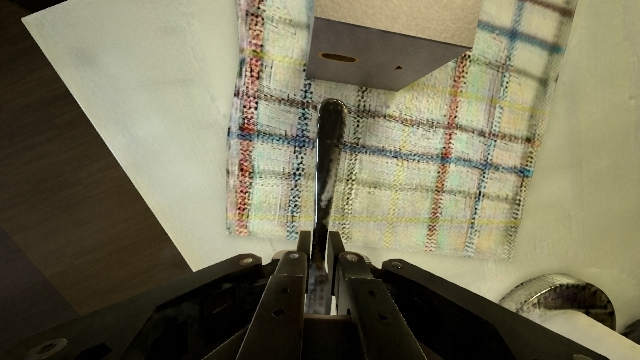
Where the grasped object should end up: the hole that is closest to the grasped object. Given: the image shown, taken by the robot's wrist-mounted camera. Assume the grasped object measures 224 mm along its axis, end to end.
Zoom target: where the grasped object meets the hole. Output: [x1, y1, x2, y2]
[240, 40, 440, 240]
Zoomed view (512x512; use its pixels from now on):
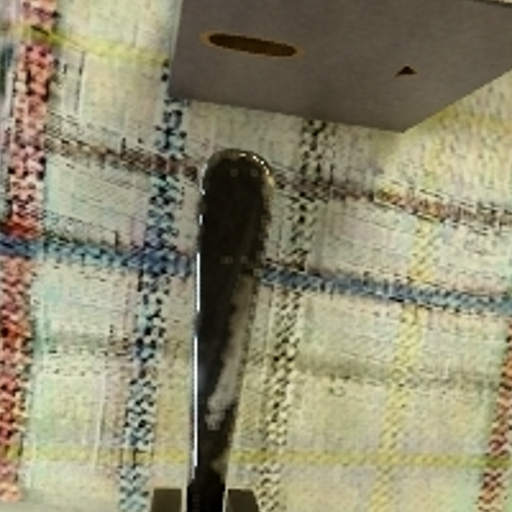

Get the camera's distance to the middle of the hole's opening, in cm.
13.3 cm

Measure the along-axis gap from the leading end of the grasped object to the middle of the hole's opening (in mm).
22.3 mm

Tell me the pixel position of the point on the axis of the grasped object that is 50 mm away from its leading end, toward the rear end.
(219, 354)

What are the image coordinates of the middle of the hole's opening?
(252, 45)

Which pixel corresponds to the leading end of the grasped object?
(240, 150)

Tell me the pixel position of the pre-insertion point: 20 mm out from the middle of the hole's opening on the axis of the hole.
(243, 136)

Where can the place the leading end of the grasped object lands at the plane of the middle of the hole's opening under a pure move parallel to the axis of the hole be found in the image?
(250, 51)

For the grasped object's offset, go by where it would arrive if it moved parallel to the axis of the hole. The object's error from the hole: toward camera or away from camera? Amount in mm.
Away from camera, 2.6 mm.

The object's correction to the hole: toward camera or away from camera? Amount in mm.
Toward camera, 2.6 mm.

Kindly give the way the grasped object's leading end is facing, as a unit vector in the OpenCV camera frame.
[0.10, -0.99, -0.12]
